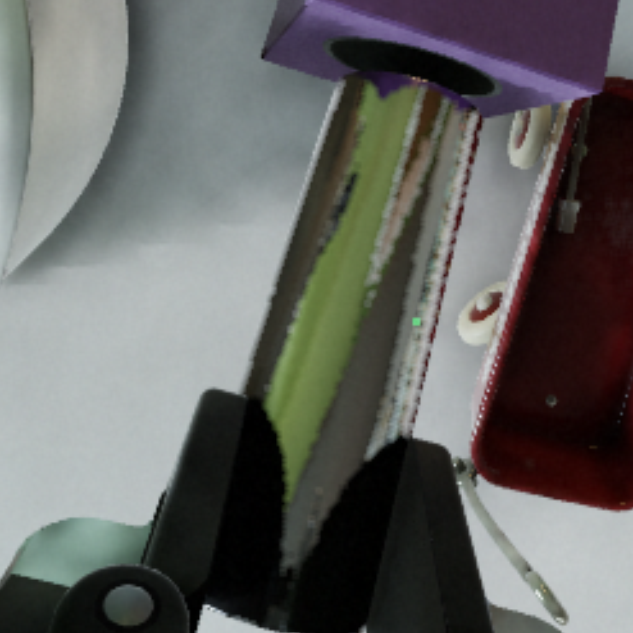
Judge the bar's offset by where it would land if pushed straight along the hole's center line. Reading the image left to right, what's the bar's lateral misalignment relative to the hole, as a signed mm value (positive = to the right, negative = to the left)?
+1.2 mm

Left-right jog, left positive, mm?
1.2 mm

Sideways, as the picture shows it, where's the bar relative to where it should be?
Too far right

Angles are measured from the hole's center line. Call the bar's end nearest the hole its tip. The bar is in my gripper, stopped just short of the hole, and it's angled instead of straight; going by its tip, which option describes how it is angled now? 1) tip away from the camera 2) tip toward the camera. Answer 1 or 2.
1

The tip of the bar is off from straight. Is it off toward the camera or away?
away

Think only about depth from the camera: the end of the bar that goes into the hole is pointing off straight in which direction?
Away from the camera
